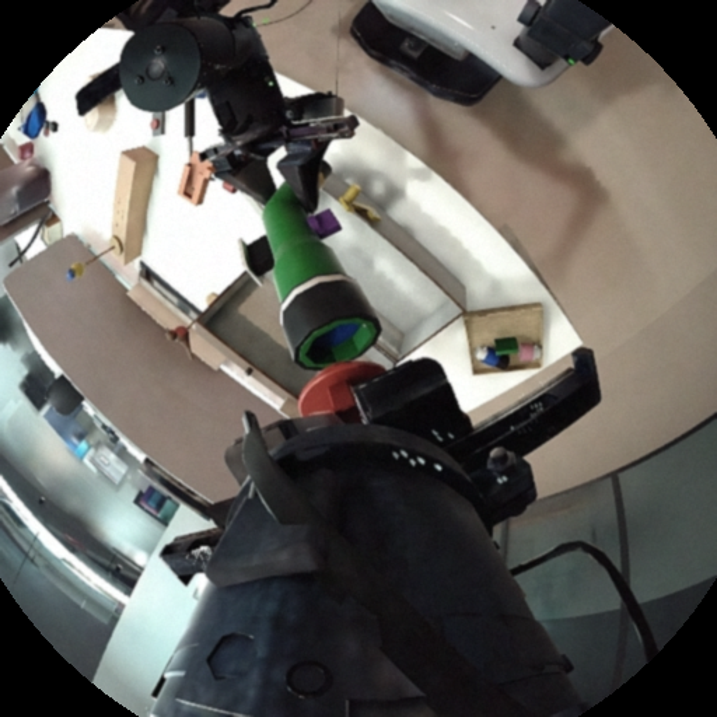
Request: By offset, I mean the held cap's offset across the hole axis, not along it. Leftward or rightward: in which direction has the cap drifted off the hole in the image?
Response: Leftward
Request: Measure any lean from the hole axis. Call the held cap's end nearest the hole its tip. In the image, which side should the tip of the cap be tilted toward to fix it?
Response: Left
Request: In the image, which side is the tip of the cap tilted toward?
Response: Right
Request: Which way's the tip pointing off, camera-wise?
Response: Away from the camera.
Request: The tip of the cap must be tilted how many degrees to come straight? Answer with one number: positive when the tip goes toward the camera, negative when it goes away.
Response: +17°
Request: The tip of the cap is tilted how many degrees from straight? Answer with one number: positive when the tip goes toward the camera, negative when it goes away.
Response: -17°
